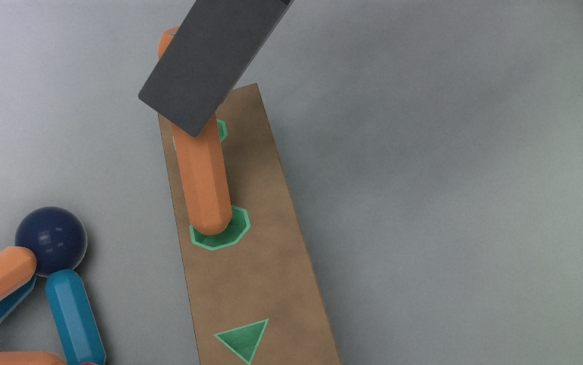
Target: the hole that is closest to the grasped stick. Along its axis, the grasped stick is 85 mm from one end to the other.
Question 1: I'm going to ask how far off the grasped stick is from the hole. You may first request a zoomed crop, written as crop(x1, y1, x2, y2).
crop(130, 130, 310, 310)
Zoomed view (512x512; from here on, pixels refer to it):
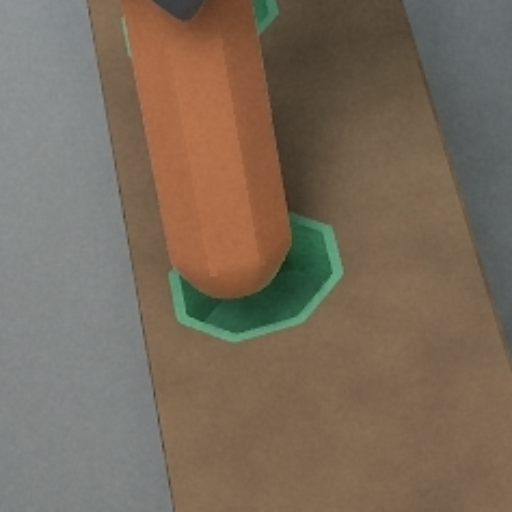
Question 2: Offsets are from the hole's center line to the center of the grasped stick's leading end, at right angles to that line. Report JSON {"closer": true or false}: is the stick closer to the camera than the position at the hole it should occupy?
{"closer": true}
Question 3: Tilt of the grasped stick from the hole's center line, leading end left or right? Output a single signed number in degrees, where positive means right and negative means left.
-8
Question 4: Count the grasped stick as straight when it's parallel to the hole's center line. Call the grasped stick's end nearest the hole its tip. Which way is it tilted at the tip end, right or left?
left
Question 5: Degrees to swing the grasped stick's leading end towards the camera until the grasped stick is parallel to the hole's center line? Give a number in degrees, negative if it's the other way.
-12
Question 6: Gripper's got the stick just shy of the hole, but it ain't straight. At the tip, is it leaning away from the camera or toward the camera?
Toward
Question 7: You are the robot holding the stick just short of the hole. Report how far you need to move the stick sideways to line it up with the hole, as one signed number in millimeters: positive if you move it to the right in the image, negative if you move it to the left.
+2.8 mm
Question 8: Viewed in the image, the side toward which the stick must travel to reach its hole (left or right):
Right
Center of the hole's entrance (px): (255, 273)
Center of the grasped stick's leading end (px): (235, 278)
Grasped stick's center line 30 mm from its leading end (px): (203, 93)
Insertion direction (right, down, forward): [0.19, 0.71, 0.67]
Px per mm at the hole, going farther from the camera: 4.8
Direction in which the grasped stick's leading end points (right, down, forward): [0.11, 0.86, 0.50]
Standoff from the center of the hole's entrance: 1.6 mm
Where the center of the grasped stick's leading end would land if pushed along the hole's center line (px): (238, 286)
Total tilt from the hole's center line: 14°
